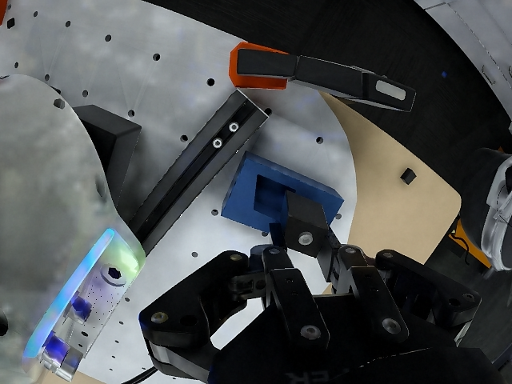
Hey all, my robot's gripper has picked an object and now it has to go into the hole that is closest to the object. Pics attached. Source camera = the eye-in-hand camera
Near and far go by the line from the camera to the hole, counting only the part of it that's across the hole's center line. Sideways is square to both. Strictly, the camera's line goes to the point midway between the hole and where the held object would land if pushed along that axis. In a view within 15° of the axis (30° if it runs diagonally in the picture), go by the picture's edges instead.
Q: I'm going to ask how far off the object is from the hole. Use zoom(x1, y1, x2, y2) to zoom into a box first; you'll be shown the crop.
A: zoom(230, 150, 370, 290)
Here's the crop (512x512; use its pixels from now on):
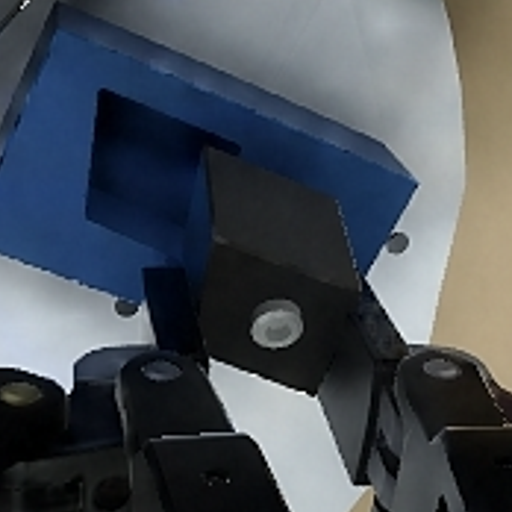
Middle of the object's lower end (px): (254, 226)
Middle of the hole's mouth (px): (158, 184)
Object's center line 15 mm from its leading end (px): (262, 283)
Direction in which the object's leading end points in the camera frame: [0.03, -0.56, 0.83]
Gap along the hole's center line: 4 mm
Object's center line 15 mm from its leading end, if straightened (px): (273, 266)
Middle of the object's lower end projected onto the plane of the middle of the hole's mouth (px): (249, 216)
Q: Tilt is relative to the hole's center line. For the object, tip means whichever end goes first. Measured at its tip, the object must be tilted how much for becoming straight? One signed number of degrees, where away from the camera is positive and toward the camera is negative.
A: +10°
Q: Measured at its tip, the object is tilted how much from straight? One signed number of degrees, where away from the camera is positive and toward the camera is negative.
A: -10°
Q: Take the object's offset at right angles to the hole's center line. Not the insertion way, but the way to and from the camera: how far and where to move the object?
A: 13 mm closer to the camera
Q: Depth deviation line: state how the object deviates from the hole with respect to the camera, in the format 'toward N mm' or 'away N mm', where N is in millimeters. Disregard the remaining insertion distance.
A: away 13 mm
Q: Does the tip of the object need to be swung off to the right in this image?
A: No.
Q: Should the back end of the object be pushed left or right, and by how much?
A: Right, 10°
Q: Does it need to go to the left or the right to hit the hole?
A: left
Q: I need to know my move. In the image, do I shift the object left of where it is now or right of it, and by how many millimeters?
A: Left of it, 13 mm
